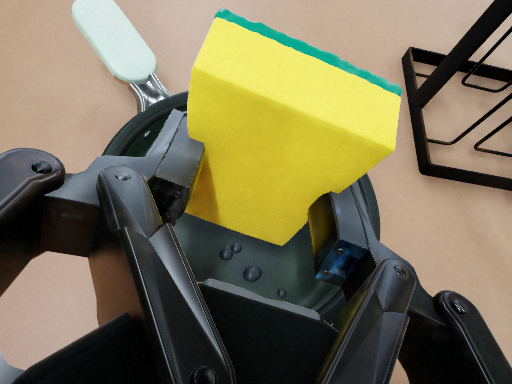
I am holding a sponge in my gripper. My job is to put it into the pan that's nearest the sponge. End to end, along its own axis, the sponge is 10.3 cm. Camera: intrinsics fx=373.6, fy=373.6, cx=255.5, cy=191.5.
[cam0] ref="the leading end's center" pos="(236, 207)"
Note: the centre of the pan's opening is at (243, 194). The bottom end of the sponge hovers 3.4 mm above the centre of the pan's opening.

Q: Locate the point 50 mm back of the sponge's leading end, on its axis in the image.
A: (266, 162)

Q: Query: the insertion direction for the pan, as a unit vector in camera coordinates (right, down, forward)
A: [-0.19, 0.47, 0.86]

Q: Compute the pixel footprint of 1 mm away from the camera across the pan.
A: 1.5

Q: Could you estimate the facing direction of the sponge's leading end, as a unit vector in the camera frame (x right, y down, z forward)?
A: [-0.30, 0.42, 0.85]

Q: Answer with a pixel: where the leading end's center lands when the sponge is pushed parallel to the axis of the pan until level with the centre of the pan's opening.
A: (235, 209)

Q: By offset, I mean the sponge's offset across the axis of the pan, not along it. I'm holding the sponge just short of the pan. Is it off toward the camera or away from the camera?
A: It's off toward the camera.

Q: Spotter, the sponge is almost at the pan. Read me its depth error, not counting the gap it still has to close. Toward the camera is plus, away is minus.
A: +10.8 mm

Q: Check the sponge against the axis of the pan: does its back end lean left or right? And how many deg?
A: Right, 7 degrees

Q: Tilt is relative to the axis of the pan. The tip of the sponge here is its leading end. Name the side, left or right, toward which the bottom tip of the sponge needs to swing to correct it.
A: right
